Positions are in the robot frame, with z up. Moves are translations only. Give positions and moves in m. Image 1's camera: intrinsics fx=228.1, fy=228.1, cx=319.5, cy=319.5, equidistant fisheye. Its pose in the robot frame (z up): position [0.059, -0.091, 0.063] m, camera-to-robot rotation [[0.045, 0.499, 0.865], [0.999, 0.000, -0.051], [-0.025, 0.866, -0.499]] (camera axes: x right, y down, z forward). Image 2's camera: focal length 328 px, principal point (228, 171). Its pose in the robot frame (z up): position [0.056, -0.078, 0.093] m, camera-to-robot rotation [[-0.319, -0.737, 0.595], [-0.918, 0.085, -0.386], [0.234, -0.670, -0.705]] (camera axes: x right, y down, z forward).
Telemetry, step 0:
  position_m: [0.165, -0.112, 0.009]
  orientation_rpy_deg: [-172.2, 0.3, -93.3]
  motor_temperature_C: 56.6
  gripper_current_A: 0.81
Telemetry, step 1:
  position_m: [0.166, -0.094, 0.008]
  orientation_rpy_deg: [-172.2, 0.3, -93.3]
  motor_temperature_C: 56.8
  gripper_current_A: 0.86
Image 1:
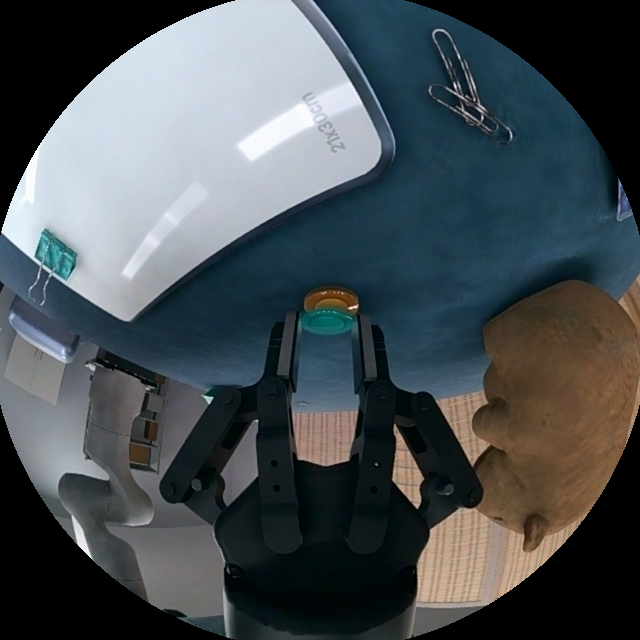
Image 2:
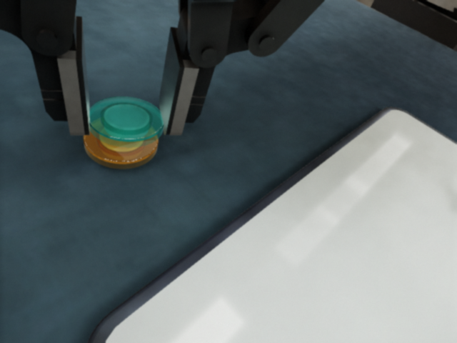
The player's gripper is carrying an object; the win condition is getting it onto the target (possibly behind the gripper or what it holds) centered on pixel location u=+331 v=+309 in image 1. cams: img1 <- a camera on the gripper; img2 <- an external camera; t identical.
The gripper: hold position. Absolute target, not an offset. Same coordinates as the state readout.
[0.166, -0.094, 0.008]
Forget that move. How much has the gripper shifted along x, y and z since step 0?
[0.001, 0.018, -0.001]
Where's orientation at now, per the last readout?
[-172.2, 0.3, -93.3]
